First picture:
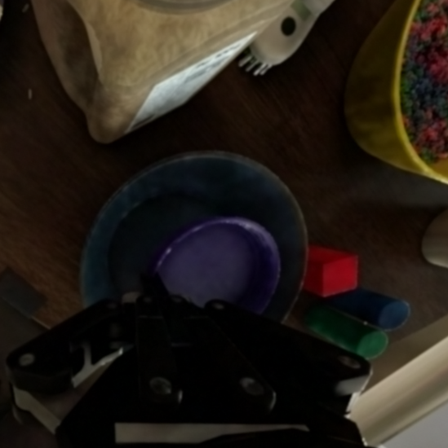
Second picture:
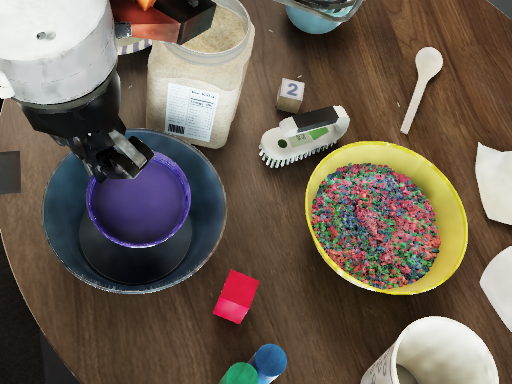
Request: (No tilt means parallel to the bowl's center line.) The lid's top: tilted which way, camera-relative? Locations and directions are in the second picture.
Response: Toward the camera.
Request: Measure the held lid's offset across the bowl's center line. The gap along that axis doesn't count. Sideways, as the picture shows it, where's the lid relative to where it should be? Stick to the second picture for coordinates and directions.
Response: Too far right
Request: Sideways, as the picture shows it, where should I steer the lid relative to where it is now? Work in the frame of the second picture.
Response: Further left
